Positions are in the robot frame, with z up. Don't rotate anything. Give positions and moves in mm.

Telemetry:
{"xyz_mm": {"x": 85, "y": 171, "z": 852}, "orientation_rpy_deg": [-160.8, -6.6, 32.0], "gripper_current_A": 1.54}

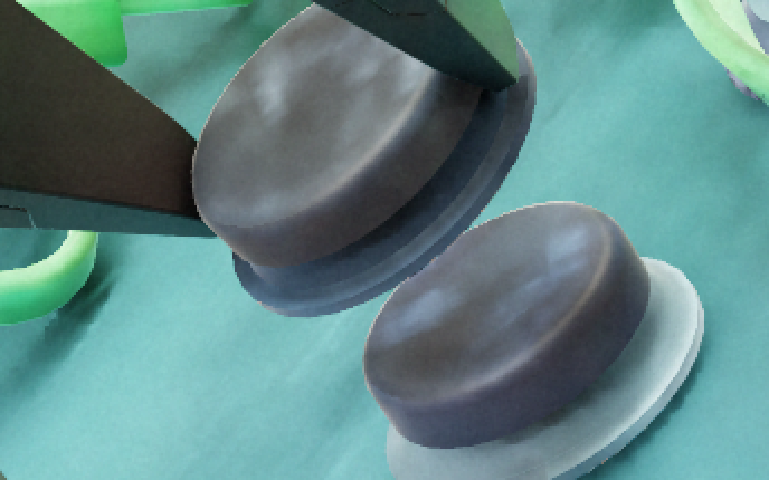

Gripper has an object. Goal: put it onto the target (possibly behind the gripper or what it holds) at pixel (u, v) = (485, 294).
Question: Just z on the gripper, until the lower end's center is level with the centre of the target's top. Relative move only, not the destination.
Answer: {"x": 0, "y": 0, "z": -29}
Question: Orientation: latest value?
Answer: [-160.8, -6.6, 32.0]
